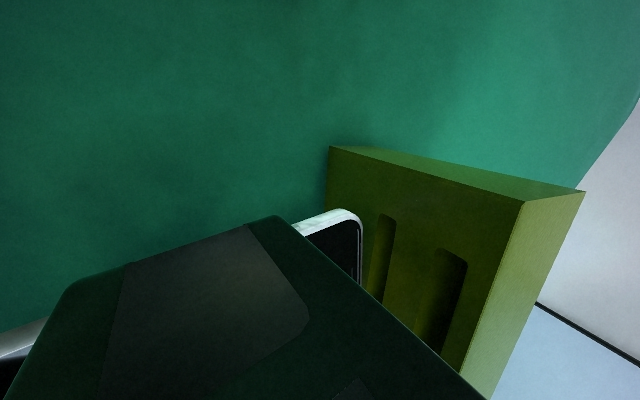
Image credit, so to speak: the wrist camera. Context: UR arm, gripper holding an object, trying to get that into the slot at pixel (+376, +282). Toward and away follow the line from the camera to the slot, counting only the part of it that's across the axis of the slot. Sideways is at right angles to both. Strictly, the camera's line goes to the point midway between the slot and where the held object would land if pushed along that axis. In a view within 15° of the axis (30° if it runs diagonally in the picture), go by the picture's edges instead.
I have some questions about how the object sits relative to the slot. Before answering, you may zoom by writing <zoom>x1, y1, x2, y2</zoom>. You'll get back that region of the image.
<zoom>190, 80, 510, 400</zoom>
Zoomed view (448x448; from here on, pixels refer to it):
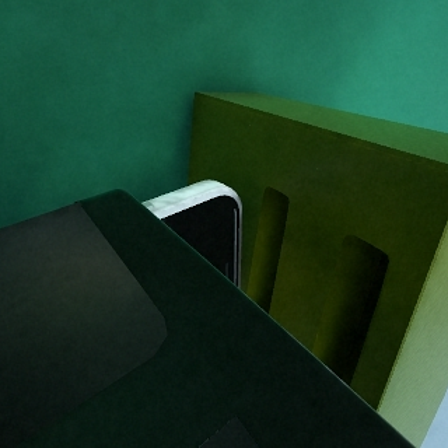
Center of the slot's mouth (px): (260, 283)
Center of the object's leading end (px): (234, 258)
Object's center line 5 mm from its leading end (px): (224, 263)
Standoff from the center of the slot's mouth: 5.7 mm
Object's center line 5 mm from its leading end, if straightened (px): (223, 261)
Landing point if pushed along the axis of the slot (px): (246, 255)

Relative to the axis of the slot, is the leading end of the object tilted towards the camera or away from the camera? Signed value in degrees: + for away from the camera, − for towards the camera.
+1

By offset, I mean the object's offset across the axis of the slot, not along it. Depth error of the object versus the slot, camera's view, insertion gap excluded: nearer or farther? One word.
farther
